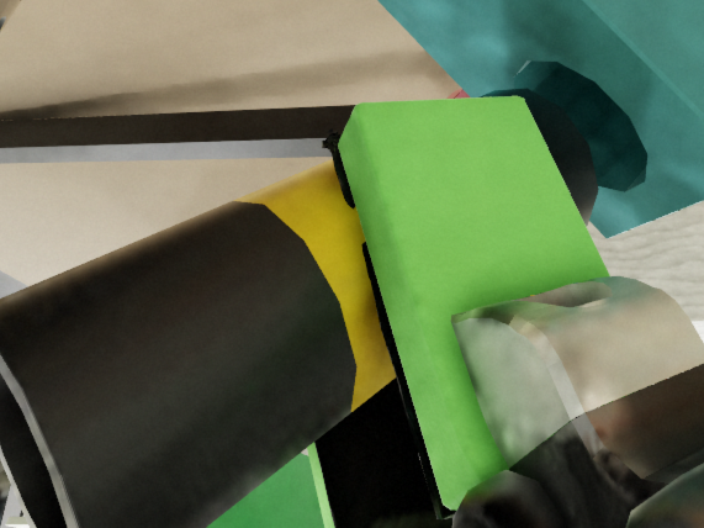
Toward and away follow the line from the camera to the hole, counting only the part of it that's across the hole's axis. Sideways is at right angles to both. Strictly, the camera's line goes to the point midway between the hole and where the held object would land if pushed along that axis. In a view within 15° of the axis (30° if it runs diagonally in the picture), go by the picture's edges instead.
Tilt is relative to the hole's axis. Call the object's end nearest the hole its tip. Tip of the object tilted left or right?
Right

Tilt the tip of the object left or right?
Left

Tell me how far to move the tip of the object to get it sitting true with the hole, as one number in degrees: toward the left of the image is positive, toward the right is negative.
10°

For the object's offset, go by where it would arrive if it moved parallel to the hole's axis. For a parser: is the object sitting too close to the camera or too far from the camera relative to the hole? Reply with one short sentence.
It is too far from the camera.

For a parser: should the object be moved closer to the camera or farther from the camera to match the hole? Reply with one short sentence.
It should be moved closer to the camera.

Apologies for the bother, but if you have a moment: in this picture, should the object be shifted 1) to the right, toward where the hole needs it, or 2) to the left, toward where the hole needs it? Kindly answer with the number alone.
1

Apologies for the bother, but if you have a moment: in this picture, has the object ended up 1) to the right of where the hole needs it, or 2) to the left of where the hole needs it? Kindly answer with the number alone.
2

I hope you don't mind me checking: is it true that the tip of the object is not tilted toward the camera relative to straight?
Yes

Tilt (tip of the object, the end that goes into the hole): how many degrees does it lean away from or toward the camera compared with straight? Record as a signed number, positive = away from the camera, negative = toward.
22°
